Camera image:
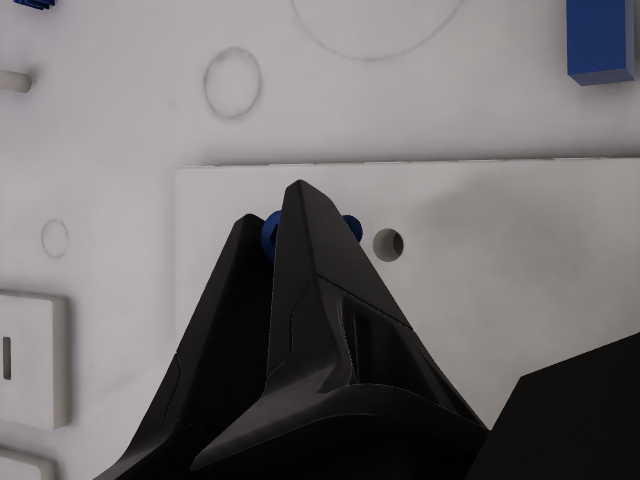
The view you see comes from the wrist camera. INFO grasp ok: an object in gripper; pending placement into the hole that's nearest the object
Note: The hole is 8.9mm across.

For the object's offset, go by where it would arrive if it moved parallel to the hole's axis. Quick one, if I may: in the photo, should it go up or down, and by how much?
Down, 4.5 mm
